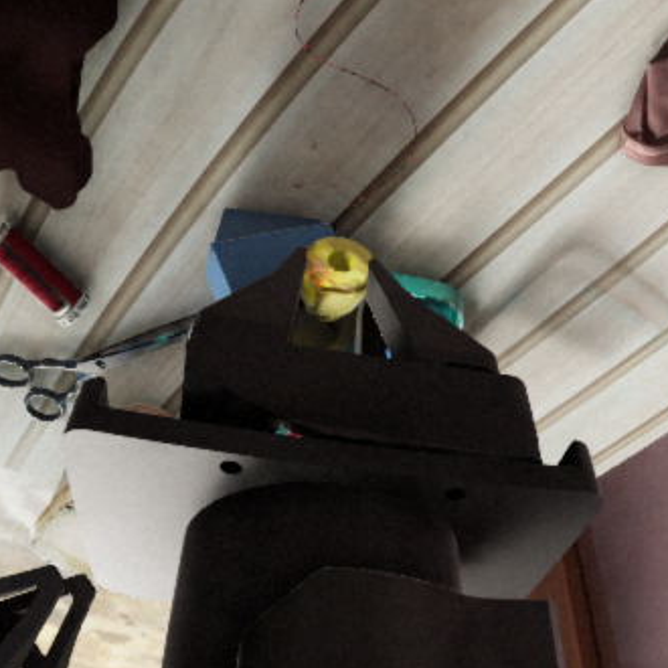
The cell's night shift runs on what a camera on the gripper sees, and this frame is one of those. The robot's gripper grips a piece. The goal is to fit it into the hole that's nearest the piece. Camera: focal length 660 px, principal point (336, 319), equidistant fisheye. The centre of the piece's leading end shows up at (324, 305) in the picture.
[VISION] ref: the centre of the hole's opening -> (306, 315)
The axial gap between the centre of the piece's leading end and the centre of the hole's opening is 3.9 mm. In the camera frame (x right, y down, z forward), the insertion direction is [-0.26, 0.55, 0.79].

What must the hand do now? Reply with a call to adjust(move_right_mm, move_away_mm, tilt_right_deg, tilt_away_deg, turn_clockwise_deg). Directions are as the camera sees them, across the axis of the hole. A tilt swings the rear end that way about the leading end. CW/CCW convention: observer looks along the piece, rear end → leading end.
adjust(-4.3, -3.7, 2, 0, 0)
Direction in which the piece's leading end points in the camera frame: [-0.24, 0.57, 0.79]
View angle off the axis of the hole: 37 degrees
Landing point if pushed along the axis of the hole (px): (321, 312)
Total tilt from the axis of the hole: 2 degrees
